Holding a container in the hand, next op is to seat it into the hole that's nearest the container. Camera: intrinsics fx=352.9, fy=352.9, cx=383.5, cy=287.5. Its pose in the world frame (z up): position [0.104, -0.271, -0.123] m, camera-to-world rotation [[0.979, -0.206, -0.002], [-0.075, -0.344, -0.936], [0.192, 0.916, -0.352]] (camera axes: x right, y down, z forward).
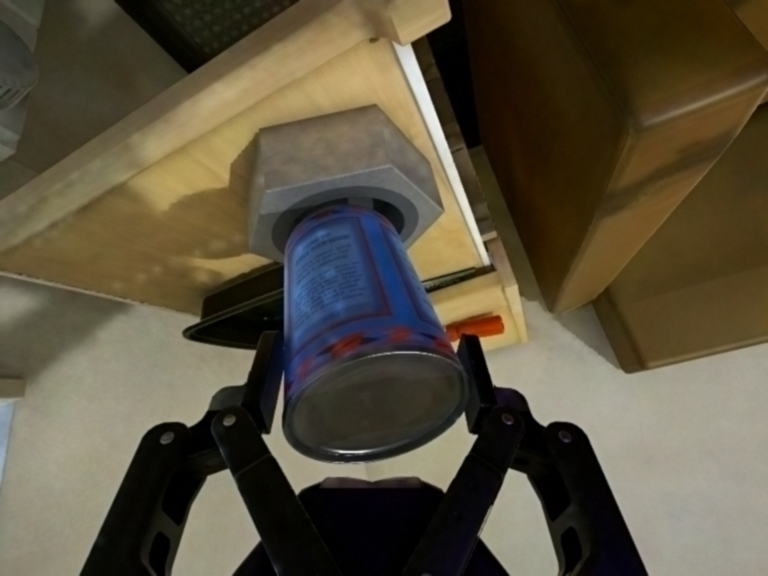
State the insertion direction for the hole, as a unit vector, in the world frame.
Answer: [0.00, 0.00, -1.00]
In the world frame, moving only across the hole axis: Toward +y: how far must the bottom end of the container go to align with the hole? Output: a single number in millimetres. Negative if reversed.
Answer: -7.7
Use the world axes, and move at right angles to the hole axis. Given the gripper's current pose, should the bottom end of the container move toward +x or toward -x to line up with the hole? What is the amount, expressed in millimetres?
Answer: 3.9 mm +x
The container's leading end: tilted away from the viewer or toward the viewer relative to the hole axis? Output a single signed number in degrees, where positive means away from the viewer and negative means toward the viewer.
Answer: 29
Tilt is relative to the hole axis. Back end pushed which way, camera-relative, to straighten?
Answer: Away from the camera.
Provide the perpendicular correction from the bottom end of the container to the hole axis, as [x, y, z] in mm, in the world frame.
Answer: [3.9, -7.7, 0.0]
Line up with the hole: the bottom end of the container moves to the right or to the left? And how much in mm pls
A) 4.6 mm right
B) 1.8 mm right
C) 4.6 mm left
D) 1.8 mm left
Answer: A
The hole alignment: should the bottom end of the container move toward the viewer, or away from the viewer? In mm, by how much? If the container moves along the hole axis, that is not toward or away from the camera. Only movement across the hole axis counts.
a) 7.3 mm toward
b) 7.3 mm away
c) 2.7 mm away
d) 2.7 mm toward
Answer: b
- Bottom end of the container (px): (344, 257)
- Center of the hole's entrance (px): (347, 233)
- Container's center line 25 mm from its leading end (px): (350, 281)
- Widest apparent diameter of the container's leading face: 116 px
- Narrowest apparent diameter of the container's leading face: 97 px
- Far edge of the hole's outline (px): (351, 258)
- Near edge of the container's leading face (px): (333, 205)
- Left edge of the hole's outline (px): (288, 242)
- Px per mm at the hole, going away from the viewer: 0.8
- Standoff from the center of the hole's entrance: 21.5 mm
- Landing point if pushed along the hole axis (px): (339, 228)
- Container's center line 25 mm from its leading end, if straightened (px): (350, 293)
